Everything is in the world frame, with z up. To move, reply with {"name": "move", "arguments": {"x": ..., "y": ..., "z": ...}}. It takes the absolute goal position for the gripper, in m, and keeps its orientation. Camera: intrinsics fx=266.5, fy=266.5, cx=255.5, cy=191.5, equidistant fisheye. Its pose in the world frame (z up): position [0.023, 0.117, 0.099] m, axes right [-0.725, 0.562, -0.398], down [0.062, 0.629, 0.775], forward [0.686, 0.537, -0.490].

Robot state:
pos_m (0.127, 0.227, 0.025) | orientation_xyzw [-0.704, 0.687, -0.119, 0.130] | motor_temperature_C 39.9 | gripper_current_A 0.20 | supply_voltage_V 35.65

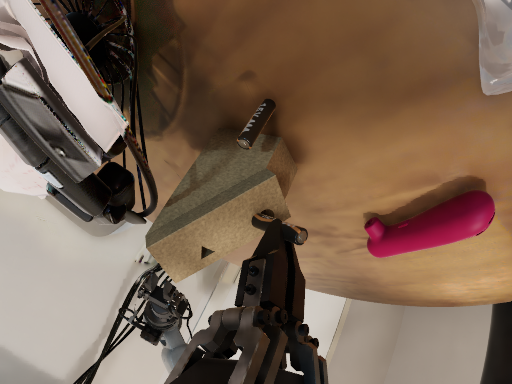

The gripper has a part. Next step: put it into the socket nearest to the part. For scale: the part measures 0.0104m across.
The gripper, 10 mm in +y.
{"name": "move", "arguments": {"x": 0.127, "y": 0.237, "z": 0.025}}
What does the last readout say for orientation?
[-0.704, 0.687, -0.119, 0.130]
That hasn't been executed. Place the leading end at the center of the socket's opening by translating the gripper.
{"name": "move", "arguments": {"x": 0.126, "y": 0.233, "z": 0.019}}
